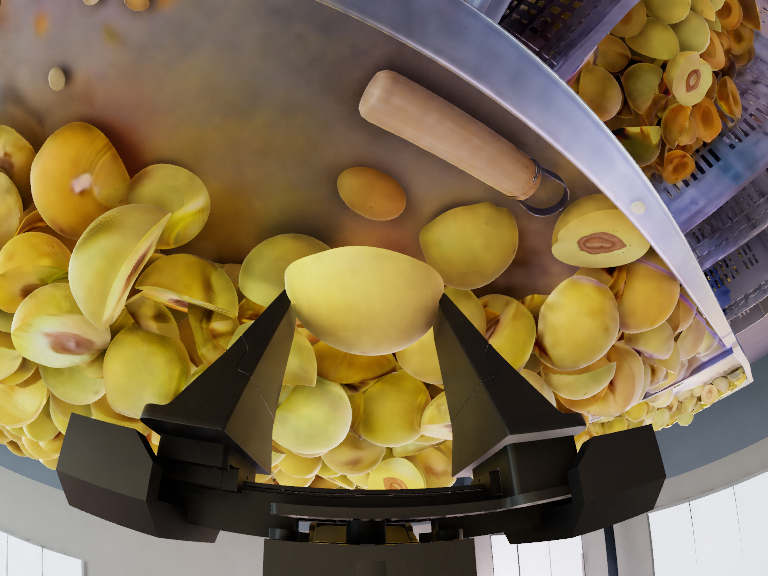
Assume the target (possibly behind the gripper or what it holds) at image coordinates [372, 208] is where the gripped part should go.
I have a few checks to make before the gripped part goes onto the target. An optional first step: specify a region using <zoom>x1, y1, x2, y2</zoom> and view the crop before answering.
<zoom>220, 180, 490, 450</zoom>
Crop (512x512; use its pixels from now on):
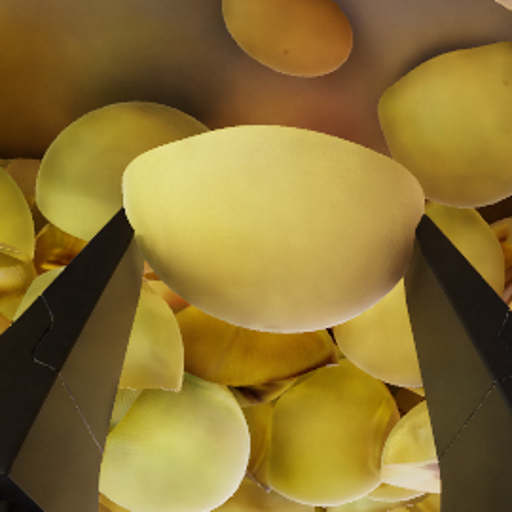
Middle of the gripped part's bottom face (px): [277, 200]
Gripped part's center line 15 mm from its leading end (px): [278, 263]
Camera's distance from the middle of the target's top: 18.3 cm
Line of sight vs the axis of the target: 42 deg
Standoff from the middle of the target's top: 48.8 mm
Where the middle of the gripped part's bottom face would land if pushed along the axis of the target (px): [274, 53]
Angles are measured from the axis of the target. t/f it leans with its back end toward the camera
false
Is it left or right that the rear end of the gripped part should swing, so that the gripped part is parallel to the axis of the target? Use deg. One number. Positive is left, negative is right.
-1
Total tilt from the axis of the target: 11 deg
